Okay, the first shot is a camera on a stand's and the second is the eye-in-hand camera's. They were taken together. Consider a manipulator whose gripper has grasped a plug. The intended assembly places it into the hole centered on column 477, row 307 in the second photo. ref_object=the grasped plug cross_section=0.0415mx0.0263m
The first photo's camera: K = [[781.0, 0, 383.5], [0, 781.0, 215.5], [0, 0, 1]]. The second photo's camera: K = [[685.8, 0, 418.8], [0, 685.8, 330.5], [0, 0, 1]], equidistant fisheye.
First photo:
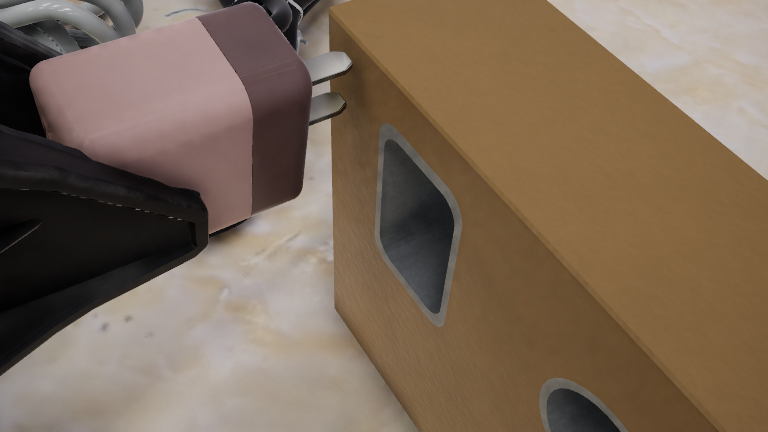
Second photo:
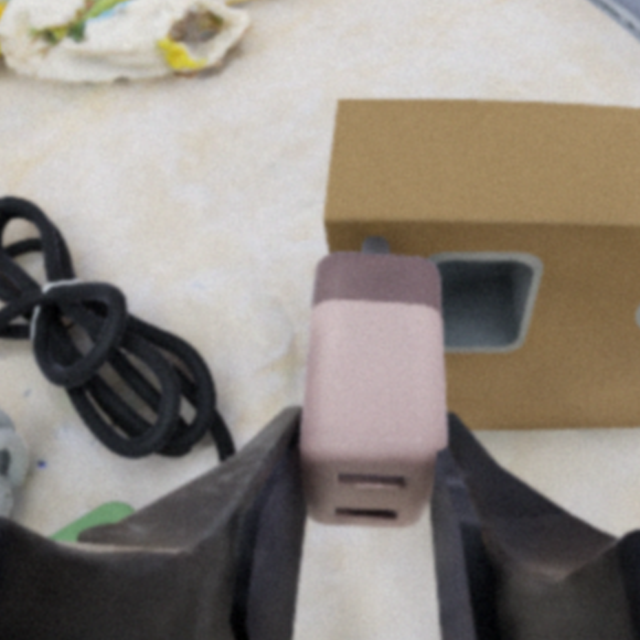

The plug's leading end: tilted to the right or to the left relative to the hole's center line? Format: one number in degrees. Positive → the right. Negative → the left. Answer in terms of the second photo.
-1
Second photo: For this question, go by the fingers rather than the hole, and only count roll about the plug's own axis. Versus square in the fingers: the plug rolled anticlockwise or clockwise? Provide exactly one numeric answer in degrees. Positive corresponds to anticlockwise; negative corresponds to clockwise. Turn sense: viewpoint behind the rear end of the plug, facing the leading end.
-5
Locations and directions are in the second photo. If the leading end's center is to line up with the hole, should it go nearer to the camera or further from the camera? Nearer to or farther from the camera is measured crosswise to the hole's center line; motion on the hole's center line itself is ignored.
Further
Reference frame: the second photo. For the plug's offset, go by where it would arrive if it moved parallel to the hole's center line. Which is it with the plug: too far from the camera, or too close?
Too close to the camera, 26.1 mm.
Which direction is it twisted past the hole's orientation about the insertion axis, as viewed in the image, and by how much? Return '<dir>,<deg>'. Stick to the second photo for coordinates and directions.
clockwise,7
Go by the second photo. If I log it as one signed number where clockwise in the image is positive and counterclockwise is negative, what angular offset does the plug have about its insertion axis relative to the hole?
7°
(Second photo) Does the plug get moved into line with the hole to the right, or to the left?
right
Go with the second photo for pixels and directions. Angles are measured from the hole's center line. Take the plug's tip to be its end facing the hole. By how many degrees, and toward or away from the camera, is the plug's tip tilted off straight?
3 degrees, away from the camera.
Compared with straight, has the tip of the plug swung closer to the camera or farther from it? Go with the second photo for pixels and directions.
farther
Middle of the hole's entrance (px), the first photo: (412, 230)
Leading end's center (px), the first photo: (345, 80)
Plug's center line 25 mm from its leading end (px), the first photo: (243, 116)
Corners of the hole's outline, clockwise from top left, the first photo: (385, 128), (457, 211), (437, 322), (378, 245)
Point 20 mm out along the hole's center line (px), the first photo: (337, 266)
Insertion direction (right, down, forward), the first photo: [0.85, -0.39, 0.36]
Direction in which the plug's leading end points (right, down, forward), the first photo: [0.83, -0.37, 0.41]
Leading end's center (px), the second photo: (373, 255)
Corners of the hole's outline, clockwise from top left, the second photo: (429, 260), (536, 261), (516, 346), (427, 346)
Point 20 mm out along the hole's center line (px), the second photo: (480, 371)
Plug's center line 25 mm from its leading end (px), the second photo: (371, 340)
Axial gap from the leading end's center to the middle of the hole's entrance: 1.9 mm
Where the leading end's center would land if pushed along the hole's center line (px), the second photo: (374, 249)
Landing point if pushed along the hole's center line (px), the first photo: (353, 77)
